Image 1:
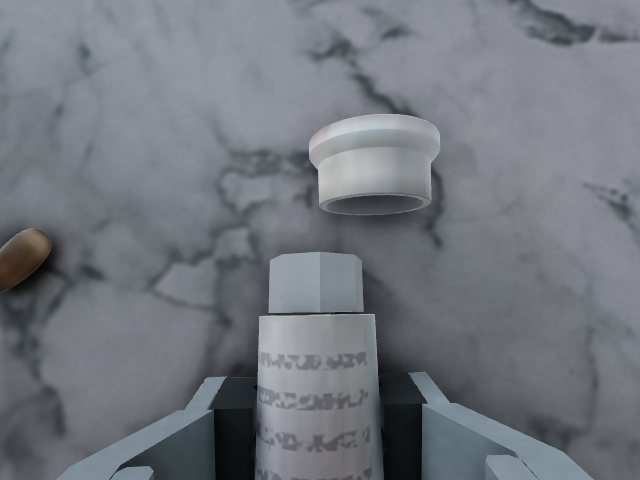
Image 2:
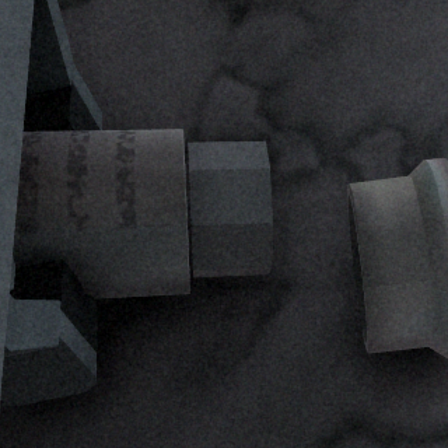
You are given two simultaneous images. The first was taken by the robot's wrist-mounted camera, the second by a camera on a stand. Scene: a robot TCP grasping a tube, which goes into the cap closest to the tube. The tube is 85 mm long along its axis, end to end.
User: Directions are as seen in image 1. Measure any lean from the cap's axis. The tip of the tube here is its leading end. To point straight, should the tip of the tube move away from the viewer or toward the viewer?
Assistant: toward
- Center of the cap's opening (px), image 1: [373, 206]
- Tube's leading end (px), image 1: [316, 260]
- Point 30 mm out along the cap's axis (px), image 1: [376, 321]
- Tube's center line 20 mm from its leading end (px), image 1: [317, 339]
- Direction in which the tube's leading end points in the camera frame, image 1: [-0.02, -0.97, 0.23]
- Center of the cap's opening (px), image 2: [357, 268]
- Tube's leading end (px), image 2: [267, 208]
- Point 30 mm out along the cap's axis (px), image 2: [177, 290]
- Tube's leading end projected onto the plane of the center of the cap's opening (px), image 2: [346, 200]
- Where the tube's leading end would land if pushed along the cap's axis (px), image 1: [315, 207]
